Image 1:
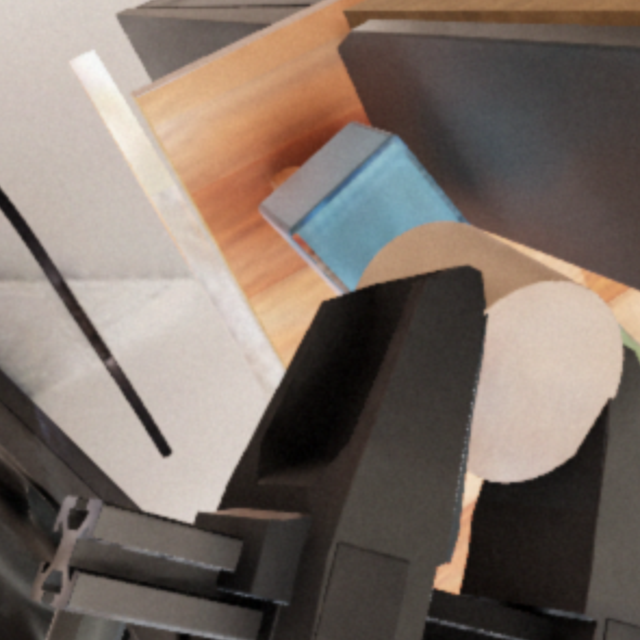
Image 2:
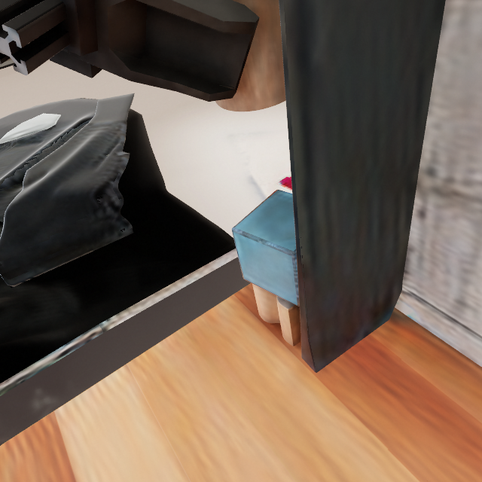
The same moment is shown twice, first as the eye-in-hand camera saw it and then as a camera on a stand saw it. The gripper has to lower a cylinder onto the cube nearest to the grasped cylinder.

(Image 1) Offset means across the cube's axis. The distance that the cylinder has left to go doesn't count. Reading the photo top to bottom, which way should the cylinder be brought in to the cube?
Toward the top

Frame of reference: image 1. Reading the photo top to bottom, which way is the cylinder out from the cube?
Toward the bottom

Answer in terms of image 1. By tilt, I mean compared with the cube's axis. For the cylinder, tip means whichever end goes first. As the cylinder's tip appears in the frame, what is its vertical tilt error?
Tip tilted up

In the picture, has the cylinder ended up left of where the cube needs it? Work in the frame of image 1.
Yes

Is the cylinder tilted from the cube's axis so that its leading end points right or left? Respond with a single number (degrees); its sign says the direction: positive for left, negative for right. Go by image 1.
4

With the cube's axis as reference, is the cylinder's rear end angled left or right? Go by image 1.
right
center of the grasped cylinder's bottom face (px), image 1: [433, 309]
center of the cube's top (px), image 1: [388, 235]
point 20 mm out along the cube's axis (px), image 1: [425, 257]
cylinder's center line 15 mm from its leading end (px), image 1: [481, 343]
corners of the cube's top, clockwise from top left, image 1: [286, 233], [396, 131], [481, 236], [381, 334]
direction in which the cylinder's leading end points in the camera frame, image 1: [-0.49, -0.30, 0.82]
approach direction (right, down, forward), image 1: [-0.42, -0.23, 0.88]
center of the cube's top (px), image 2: [284, 217]
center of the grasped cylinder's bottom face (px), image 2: [259, 87]
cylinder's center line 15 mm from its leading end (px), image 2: [249, 38]
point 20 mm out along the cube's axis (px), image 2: [279, 171]
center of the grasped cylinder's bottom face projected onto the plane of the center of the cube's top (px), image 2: [275, 204]
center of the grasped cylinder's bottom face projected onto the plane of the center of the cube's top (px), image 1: [344, 245]

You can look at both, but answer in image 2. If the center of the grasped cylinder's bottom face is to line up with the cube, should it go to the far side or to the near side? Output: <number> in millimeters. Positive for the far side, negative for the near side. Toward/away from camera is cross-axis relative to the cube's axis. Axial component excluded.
-9.1

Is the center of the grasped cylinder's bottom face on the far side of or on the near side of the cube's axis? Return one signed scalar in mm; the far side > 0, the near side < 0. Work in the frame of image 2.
9.1

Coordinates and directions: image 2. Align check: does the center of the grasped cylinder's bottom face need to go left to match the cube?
no

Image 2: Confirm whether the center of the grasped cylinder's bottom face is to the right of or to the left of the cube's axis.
left
